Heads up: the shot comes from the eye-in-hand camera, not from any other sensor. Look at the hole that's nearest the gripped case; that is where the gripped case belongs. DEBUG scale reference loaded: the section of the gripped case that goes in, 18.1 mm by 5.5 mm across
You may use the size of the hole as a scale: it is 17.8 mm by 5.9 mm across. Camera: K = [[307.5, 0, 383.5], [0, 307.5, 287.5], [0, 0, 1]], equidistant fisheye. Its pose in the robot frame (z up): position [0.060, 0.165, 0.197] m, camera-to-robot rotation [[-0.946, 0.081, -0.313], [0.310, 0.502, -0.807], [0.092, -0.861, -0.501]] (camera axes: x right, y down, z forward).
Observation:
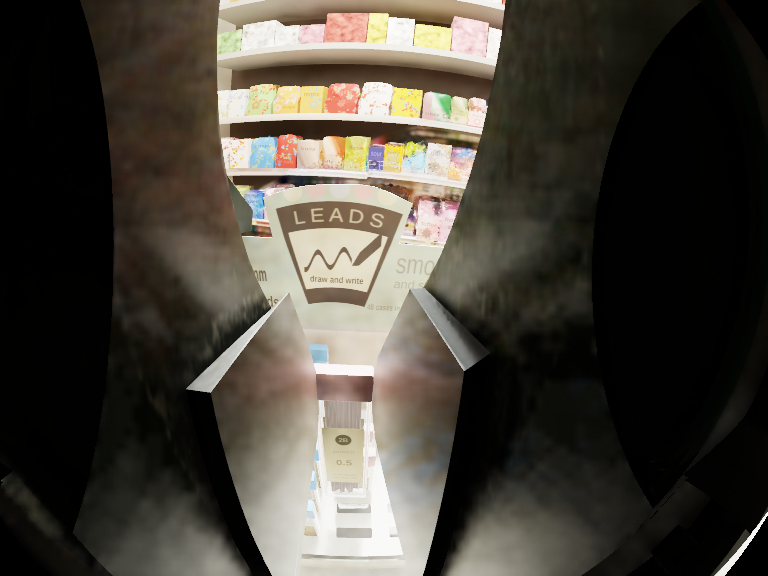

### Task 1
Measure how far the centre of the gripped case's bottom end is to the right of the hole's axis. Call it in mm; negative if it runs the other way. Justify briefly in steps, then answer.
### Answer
Leading end at (345, 492), hole at (353, 508)
Gap along the axis ≈ 25.5 mm
Pushed straight in, it lands at (345, 509)
Its miss has a component of 8.0 px left
Scale that way ≈ 1.96 px/mm
Offset = 8.0 / 1.96 = 4.1 mm
So: -4.1

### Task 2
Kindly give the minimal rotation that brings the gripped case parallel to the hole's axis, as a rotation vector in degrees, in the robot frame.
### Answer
[-7, 1, 0]

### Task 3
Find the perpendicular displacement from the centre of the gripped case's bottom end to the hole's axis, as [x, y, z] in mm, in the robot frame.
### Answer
[-4.2, 0.3, 0.0]

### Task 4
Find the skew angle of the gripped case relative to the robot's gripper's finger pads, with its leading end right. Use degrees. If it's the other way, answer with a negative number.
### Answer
0

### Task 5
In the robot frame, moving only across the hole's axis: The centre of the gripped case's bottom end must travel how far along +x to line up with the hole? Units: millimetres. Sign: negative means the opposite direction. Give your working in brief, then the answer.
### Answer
Move right ≈ 4.1 mm, along [-0.96, 0.27, 0.00]
Move to the far side ≈ 0.8 mm, along [-0.27, -0.96, 0.00]
x: 4.1 × -0.96 + 0.8 × -0.27 = -4.2 mm
So: -4.2

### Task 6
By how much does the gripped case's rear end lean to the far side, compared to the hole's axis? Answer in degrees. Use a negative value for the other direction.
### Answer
+7

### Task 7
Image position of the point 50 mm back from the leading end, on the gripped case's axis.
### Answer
(343, 422)

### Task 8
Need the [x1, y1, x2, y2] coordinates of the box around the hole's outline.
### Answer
[336, 503, 371, 513]

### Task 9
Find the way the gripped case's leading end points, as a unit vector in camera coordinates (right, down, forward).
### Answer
[-0.07, 0.92, 0.39]

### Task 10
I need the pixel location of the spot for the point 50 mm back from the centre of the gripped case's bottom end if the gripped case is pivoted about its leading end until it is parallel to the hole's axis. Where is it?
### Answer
(344, 437)

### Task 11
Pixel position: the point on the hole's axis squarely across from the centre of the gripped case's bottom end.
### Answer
(354, 491)
